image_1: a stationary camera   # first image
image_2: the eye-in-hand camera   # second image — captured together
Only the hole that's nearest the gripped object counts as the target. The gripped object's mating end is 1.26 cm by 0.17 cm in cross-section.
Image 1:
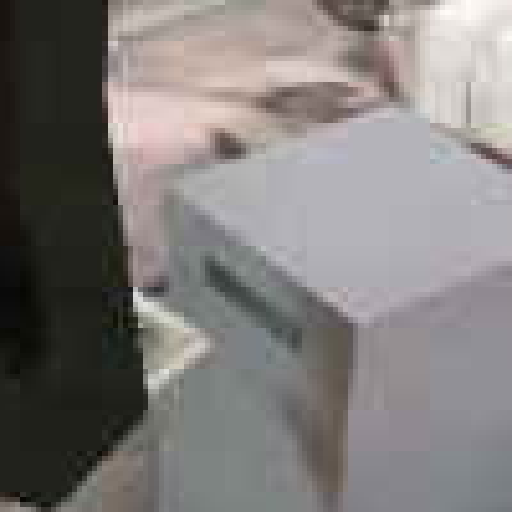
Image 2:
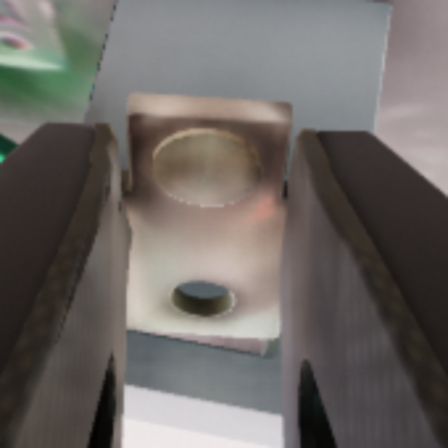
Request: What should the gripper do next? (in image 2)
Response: Tilt the gripped object's tail end 19.4° down in the image, pivoting on its leading end. Roll it 6.8° clockwise, as seen from its tail end. Move the gripped object 2 mm up in the image. Then push it straight in.
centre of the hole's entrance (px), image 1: (251, 303)
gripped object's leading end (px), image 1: (169, 315)
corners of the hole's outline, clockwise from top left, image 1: (209, 259), (296, 325), (294, 349), (208, 283)
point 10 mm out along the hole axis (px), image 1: (169, 336)
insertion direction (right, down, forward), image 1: [0.84, -0.32, 0.44]
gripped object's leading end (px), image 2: (201, 326)
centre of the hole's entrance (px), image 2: (195, 326)
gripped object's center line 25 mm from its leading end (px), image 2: (209, 113)
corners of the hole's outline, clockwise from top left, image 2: (126, 297), (271, 324), (266, 356), (119, 327)
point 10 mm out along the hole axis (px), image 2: (195, 301)
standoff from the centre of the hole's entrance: 10 mm
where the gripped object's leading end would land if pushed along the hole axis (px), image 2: (200, 347)
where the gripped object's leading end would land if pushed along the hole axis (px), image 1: (246, 283)
